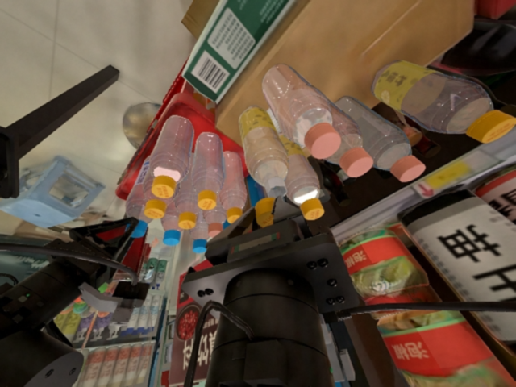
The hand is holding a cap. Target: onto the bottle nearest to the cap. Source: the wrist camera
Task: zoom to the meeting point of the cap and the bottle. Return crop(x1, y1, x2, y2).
crop(220, 150, 320, 250)
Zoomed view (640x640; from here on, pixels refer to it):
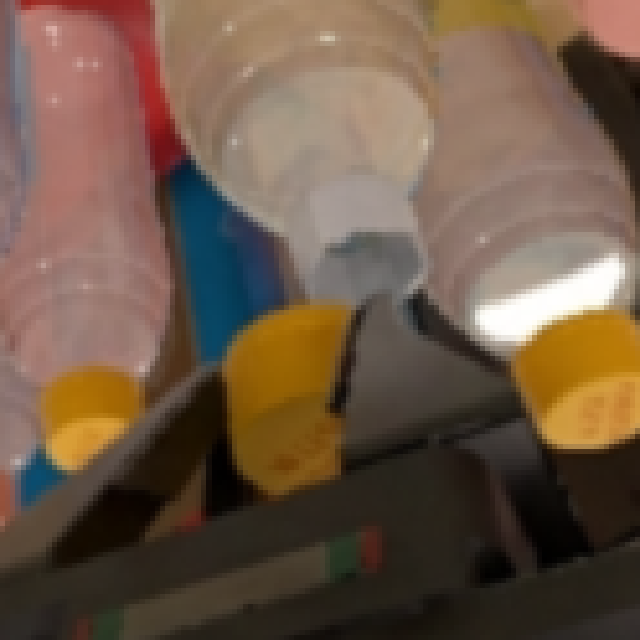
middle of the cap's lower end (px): (312, 364)
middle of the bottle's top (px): (365, 273)
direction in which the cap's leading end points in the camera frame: [-0.06, -0.70, 0.71]
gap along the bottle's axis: 20 mm
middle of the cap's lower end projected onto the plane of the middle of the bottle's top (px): (290, 281)
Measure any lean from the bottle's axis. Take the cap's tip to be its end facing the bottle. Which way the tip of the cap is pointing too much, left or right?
It points too much to the right.
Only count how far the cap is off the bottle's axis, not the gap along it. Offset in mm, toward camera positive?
4 mm
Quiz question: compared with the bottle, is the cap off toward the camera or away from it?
Toward it
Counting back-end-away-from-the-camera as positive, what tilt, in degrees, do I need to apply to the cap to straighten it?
4 degrees
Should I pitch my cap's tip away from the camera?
No.
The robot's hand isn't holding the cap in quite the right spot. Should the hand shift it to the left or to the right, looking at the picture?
It should shift it to the right.
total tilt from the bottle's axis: 6°
